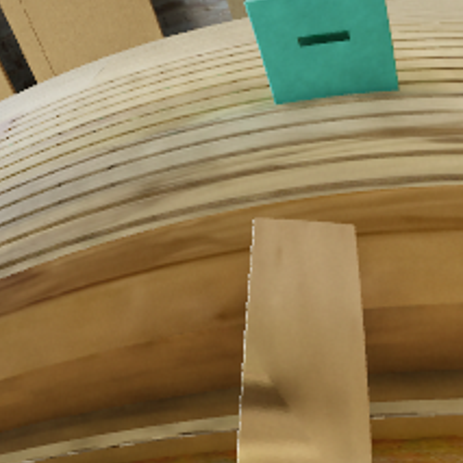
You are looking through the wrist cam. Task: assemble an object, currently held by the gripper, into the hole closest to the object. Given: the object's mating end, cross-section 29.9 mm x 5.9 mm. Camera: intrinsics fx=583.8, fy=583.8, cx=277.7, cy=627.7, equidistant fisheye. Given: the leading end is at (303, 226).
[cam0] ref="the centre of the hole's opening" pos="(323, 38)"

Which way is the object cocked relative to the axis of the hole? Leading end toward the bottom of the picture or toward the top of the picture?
Up

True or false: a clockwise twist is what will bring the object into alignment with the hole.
False

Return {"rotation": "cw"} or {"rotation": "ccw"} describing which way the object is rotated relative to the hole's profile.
{"rotation": "cw"}

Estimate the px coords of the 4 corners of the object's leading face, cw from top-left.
(254, 217), (354, 223), (352, 236), (254, 231)

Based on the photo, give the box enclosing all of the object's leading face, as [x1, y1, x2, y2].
[254, 217, 354, 236]

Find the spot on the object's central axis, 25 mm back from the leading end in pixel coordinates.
(304, 279)

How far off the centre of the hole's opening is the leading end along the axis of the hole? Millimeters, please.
Can't tell exactly when looking along the axis: roughly 233 to 276 mm. A look from the side would settle it.

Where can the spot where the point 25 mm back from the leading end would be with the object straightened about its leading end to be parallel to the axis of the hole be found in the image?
(303, 273)

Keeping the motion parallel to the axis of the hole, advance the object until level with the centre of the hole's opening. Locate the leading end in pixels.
(304, 37)
